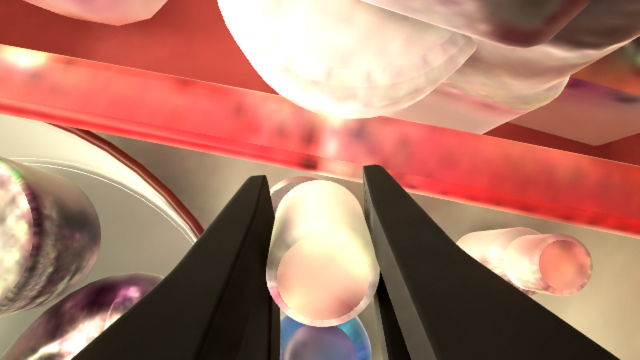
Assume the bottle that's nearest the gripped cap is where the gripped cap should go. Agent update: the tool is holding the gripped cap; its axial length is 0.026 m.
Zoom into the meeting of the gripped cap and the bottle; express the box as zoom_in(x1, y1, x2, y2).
zoom_in(220, 140, 410, 330)
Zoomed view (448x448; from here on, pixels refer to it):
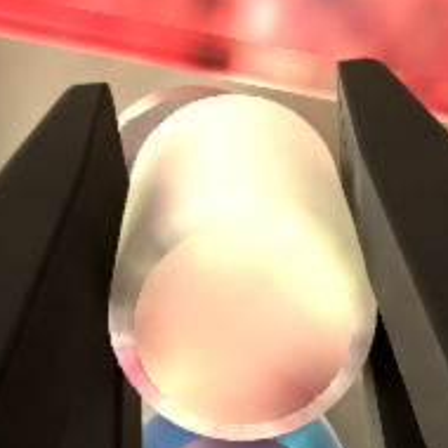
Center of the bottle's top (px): (180, 170)
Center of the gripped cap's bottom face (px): (233, 190)
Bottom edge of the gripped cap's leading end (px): (232, 287)
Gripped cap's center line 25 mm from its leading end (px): (242, 320)
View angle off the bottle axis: 4°
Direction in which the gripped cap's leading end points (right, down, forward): [-0.02, -0.25, 0.97]
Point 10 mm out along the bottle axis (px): (175, 162)
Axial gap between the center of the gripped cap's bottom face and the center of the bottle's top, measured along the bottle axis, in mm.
Can't tell exactly from nearly end-on: probably 0 to 12 mm. A side view would help.
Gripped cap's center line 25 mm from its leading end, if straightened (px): (232, 171)
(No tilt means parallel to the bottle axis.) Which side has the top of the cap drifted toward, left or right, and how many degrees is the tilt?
Right, 2°
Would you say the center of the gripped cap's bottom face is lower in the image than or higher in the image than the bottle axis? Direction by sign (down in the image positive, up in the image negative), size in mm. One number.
+2.0
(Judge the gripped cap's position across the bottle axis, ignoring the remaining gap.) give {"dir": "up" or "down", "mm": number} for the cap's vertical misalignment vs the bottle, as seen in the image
{"dir": "down", "mm": 2.0}
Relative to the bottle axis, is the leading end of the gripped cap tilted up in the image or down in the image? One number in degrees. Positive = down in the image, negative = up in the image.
-21
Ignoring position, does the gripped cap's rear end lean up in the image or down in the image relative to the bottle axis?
Down
